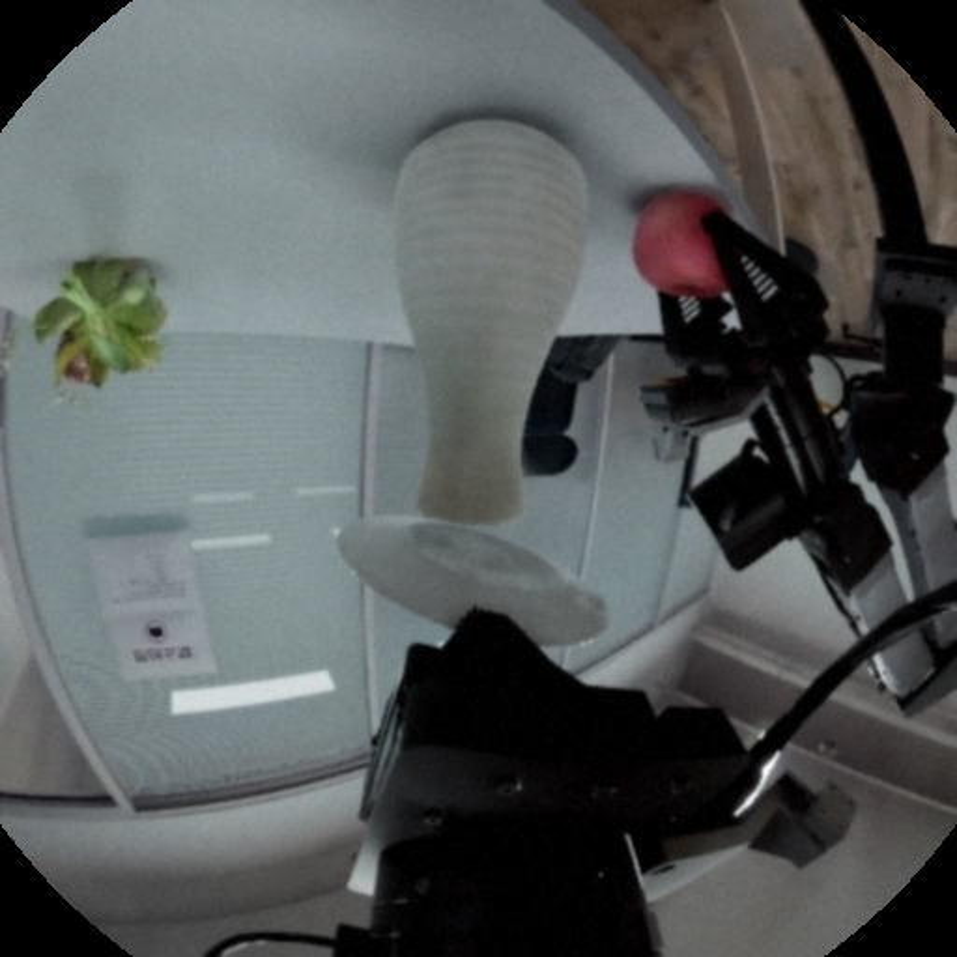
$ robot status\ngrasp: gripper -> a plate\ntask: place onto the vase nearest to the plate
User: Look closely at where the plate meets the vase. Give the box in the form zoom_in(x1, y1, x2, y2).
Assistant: zoom_in(330, 460, 580, 710)
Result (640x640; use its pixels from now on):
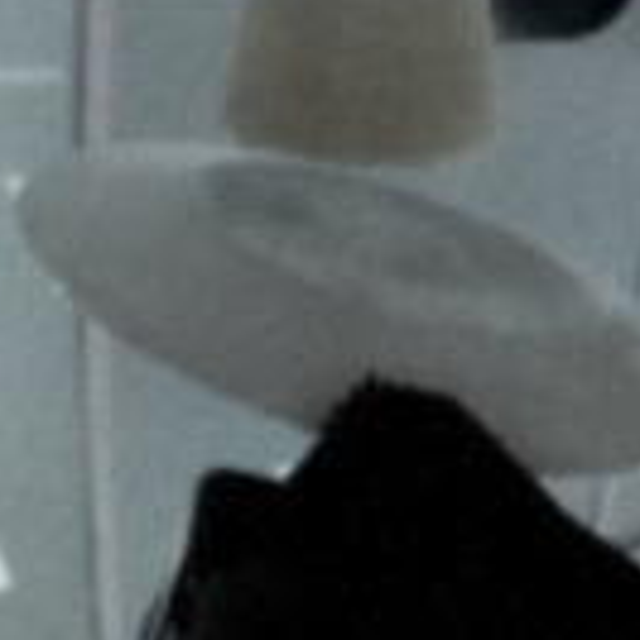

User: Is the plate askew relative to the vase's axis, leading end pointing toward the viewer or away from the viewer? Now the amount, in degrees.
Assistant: 5° away

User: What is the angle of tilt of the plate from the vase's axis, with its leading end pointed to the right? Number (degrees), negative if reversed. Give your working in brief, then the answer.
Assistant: Leading end at (392, 236)
10 mm back along its center line: (378, 277)
If it were straight, that would be at (389, 278)
The difference has a component of 10.7 px to the left
At about 4.64 px/mm, that's 10.7 / 4.64 = 2.3 mm
Its rear end leans asin(2.3 / 10) = 13° that way, so its leading end points to the right
Answer: 13

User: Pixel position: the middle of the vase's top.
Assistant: (357, 122)

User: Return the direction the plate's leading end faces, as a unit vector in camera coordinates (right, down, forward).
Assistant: [0.30, -0.95, -0.11]

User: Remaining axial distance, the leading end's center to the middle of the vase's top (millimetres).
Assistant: 24.6 mm

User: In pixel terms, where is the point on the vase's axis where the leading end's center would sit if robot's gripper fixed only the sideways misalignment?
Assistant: (350, 232)

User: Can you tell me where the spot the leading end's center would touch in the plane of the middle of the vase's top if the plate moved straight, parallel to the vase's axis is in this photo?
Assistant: (401, 126)

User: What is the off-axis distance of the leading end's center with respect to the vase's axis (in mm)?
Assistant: 9.0
